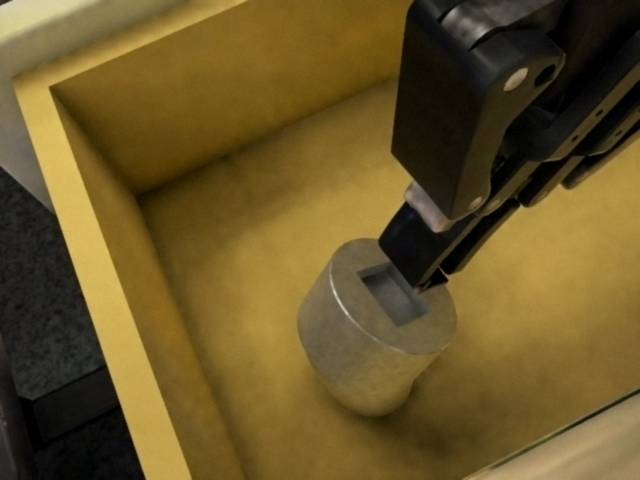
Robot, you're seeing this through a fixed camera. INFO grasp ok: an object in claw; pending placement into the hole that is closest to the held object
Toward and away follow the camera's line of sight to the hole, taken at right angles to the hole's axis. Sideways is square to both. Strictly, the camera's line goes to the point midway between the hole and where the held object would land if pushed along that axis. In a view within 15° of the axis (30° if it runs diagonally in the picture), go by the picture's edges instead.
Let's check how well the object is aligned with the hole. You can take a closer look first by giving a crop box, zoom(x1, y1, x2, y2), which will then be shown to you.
zoom(340, 200, 480, 340)
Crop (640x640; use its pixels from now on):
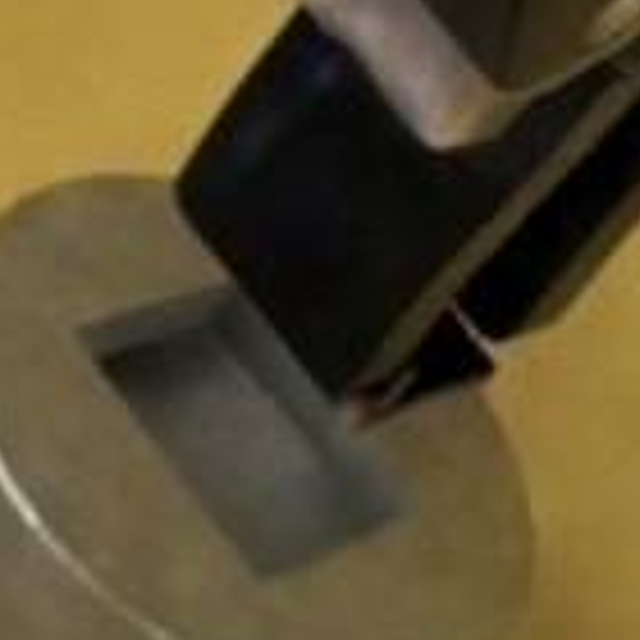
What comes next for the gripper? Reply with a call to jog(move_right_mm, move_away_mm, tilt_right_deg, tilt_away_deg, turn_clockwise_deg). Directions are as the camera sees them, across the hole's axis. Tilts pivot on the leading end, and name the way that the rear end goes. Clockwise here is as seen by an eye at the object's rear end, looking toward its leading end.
jog(-0.1, -0.7, 1, 1, -2)
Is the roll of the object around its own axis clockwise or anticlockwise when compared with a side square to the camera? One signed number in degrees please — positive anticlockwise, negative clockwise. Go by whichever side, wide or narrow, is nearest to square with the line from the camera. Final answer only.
-23.3
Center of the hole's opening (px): (254, 419)
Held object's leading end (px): (345, 310)
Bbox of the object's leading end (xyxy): [193, 194, 495, 436]
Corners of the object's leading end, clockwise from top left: (193, 233), (339, 194), (495, 386), (351, 436)
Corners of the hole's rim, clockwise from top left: (68, 328), (250, 273), (435, 508), (257, 581)
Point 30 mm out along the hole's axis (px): (448, 182)
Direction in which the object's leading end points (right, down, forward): [-0.39, 0.66, 0.64]
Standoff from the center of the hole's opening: 14.1 mm
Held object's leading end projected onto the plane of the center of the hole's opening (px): (258, 416)
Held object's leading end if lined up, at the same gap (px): (341, 313)
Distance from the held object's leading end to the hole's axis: 0.7 mm
